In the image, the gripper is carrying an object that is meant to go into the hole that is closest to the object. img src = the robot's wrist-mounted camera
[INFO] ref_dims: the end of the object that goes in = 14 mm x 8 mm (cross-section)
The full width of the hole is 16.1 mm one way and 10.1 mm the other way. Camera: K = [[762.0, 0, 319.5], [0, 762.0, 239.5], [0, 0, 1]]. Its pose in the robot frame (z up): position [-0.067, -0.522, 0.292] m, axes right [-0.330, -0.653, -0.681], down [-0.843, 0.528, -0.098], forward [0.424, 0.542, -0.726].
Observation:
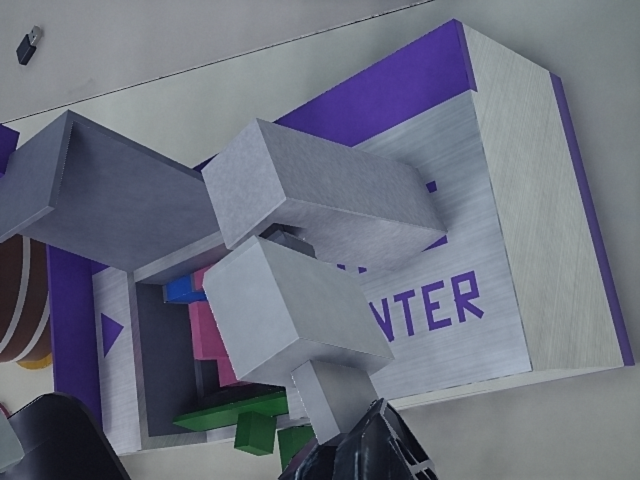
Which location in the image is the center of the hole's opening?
(282, 236)
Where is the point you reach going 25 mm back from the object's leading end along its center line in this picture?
(318, 317)
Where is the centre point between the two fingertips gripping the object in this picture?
(364, 413)
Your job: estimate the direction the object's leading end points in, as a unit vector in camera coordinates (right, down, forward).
[-0.38, -0.80, 0.47]
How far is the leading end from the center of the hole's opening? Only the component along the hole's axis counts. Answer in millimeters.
3.7 mm
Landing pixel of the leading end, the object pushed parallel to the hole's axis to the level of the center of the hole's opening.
(279, 227)
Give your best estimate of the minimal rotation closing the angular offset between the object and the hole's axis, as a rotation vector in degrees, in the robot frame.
[0, -1, -5]
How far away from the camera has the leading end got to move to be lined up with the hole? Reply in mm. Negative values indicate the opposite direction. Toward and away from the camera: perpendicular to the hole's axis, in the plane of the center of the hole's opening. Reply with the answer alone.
5.7
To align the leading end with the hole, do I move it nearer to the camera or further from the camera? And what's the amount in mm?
further, 5.7 mm
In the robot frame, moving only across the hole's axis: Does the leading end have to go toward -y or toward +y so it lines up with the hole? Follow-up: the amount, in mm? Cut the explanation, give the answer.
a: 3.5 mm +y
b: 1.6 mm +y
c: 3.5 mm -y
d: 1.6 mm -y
a
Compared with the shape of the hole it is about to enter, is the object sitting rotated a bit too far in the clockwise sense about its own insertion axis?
Yes
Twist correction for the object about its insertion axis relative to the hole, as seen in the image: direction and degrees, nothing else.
counterclockwise 11°
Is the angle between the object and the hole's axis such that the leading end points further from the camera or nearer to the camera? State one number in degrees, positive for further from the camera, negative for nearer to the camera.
3
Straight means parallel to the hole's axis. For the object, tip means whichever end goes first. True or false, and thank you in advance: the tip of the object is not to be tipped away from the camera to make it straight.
True
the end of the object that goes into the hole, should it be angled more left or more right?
right
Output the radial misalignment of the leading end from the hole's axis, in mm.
5.7 mm
